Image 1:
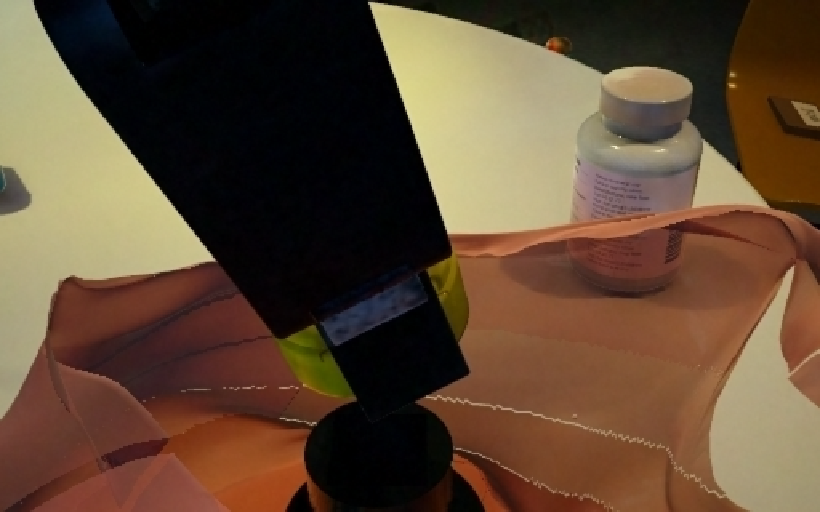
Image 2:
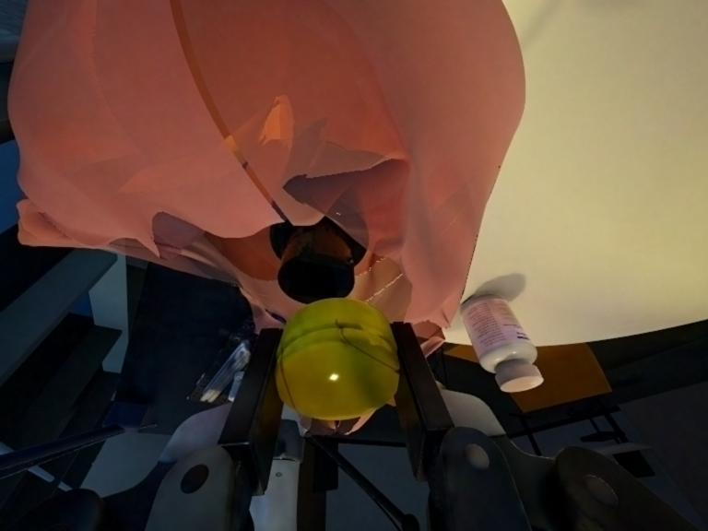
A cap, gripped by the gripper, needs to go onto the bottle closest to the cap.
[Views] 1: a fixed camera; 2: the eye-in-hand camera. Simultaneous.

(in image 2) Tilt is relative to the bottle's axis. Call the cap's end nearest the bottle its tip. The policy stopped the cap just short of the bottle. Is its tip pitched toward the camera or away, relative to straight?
Its tip is pitched away from the camera.
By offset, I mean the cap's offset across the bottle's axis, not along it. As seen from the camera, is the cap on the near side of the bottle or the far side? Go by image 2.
far
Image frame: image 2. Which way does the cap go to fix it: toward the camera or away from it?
Toward the camera, 2.6 mm.
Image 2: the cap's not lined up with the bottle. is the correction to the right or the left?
to the left
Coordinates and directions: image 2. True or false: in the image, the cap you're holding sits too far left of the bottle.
False
